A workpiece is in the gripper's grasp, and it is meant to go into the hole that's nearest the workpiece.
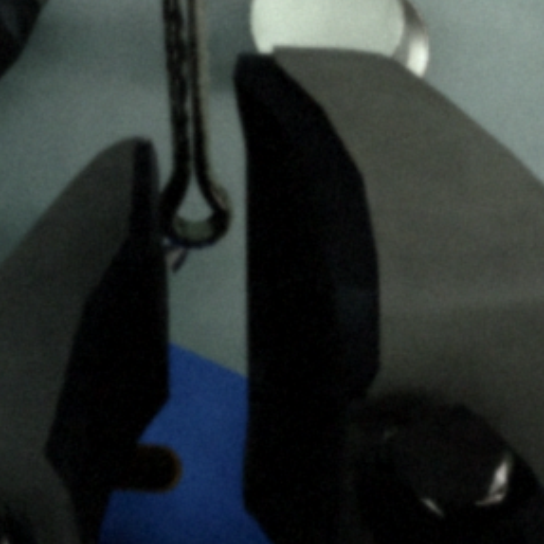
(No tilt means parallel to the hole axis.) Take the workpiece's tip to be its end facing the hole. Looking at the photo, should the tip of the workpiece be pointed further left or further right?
It should be pointed further left.
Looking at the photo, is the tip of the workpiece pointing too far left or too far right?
It's pointing too far right.
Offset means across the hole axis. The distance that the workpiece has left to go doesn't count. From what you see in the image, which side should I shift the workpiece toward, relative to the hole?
The left
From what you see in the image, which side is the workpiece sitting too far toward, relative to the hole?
The right
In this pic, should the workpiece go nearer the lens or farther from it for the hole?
Farther
